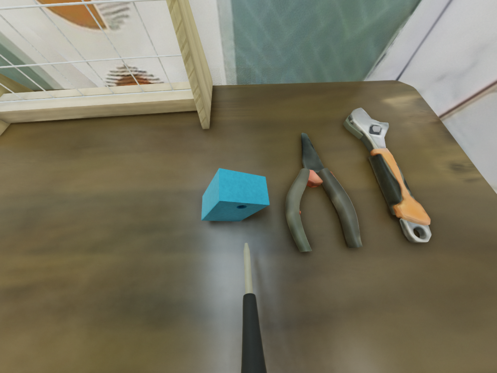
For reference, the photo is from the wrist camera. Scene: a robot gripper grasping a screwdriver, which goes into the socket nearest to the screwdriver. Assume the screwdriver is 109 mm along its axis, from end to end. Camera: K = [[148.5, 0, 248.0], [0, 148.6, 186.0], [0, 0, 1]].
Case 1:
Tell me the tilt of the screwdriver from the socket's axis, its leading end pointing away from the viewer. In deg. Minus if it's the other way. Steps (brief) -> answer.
If it were straight, the screwdriver would be seen about 86° from end-on
It's seen about 60° from end-on
Its back end leans 86 - 60 = 26° toward the viewer, so its leading end points away from the viewer
Answer: 26
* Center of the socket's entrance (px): (241, 206)
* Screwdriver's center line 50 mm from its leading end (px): (251, 329)
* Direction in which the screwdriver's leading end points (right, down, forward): [-0.07, -0.63, 0.77]
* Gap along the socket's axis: 29.4 mm
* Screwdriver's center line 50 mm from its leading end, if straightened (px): (252, 324)
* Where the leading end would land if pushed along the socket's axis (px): (243, 208)
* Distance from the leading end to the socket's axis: 4.2 mm
